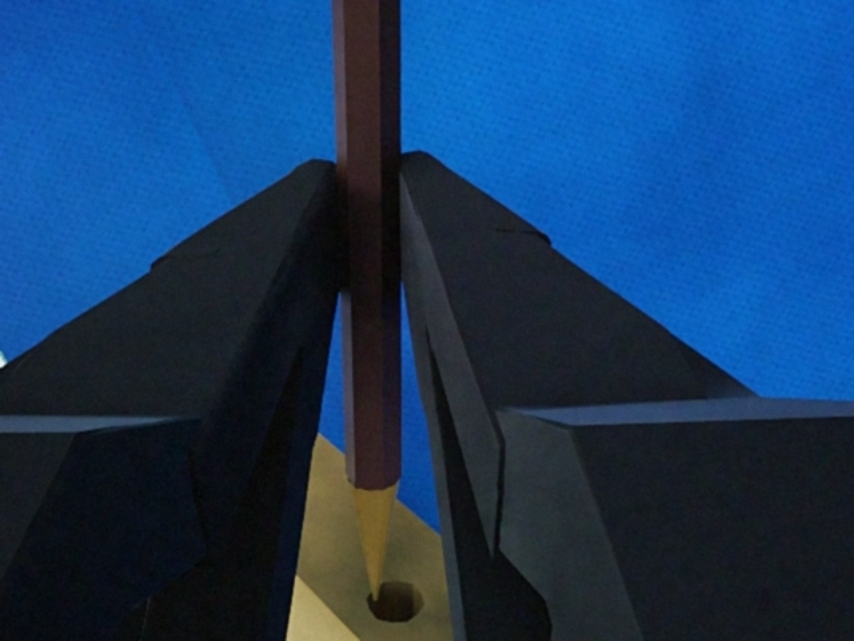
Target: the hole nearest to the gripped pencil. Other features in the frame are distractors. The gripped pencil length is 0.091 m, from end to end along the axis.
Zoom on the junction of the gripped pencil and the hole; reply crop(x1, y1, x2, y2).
crop(280, 371, 550, 641)
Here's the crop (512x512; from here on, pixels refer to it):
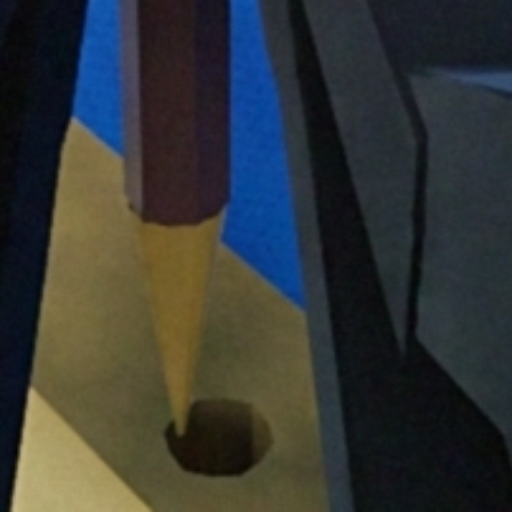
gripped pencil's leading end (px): [180, 432]
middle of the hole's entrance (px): [218, 436]
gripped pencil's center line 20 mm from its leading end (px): [177, 197]
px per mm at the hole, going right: 13.7
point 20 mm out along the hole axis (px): [216, 223]
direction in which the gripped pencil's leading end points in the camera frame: [-0.01, 0.90, 0.43]
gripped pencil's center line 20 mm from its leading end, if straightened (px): [175, 213]
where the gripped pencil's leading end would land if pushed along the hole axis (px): [181, 461]
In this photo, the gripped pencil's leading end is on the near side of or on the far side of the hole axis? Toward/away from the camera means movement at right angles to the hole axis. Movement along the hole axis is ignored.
near side
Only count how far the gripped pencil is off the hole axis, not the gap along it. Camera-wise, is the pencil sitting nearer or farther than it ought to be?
nearer
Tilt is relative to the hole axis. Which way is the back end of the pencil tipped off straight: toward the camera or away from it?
The back end is tipped away from the camera.
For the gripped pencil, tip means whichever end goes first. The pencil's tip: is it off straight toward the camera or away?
Toward, by 5.0°.
